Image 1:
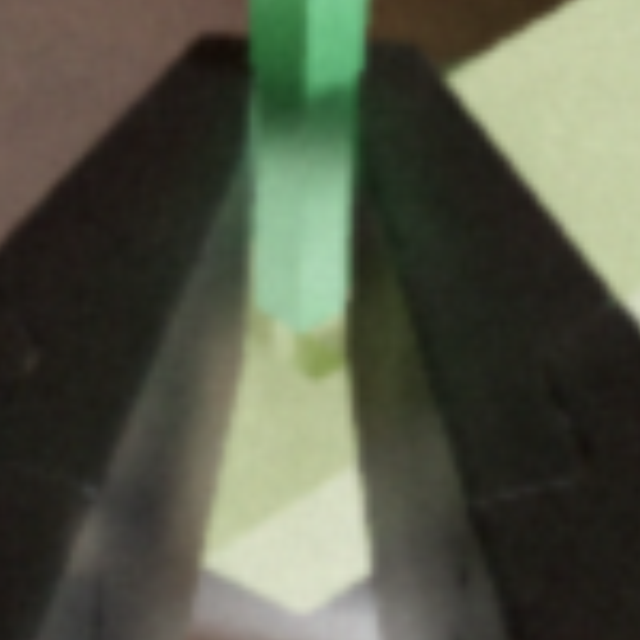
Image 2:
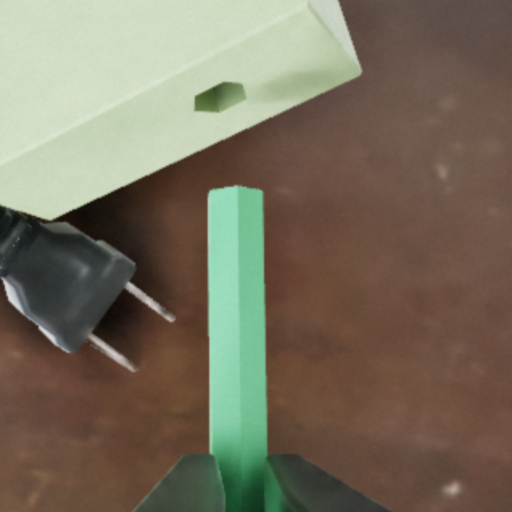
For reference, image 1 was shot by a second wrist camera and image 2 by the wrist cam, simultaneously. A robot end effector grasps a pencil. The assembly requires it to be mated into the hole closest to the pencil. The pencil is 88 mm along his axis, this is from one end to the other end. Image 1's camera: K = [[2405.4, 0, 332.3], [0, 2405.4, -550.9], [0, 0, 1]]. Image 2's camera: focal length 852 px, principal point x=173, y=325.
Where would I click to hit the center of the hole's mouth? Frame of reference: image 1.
x=318, y=326
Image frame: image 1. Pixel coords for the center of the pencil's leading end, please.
x=300, y=284
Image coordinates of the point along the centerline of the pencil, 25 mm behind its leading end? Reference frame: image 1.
x=303, y=167
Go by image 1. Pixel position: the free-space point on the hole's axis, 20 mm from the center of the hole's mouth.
x=255, y=269
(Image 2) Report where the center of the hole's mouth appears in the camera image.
x=221, y=97
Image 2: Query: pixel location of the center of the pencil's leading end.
x=234, y=194
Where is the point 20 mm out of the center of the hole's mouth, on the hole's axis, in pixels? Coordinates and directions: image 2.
x=262, y=234
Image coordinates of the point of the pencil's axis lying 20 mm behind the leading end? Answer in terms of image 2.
x=236, y=344
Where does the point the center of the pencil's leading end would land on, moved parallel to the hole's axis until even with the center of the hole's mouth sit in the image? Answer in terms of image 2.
x=207, y=101
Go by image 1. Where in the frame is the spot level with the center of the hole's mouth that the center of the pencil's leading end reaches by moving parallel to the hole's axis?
x=340, y=322
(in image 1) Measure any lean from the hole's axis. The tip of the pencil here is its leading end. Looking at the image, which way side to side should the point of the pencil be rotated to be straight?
Right
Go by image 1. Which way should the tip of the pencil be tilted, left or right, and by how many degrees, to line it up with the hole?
Right, 14 degrees
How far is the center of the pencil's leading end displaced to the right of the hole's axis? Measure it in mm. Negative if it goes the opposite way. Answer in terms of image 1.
2
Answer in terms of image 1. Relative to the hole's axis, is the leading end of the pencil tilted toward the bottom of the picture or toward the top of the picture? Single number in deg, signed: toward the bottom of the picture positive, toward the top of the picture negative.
5
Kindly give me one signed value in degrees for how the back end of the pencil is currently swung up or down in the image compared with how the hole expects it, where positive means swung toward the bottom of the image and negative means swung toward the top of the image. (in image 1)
-5°
